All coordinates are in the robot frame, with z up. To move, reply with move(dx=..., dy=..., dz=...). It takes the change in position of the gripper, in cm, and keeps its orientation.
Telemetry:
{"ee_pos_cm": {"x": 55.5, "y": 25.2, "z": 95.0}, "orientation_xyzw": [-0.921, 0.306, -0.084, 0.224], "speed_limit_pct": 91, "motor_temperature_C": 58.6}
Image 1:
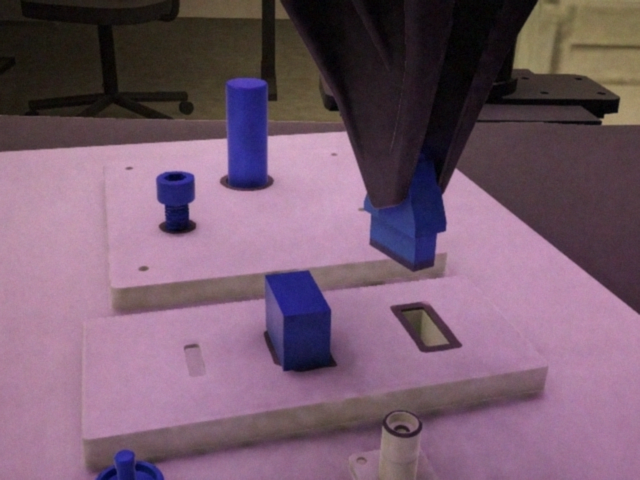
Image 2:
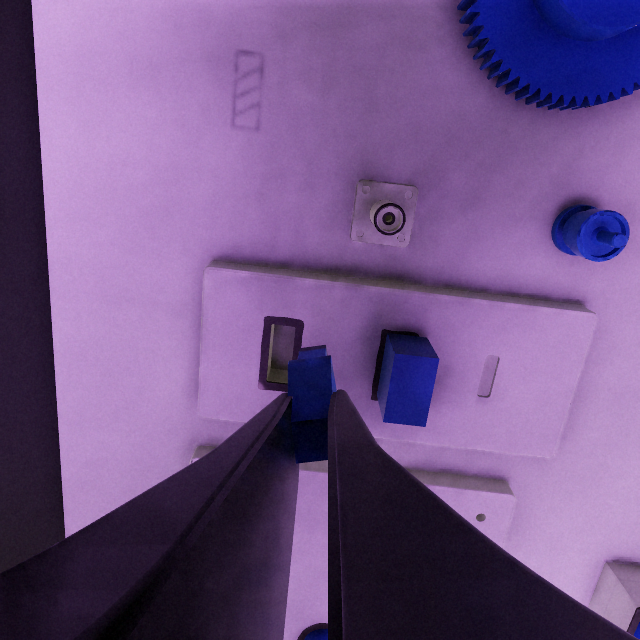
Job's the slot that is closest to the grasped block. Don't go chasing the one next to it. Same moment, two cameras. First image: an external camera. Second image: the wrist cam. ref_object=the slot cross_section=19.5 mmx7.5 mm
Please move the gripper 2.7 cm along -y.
move(dx=0.0, dy=-2.7, dz=0.0)
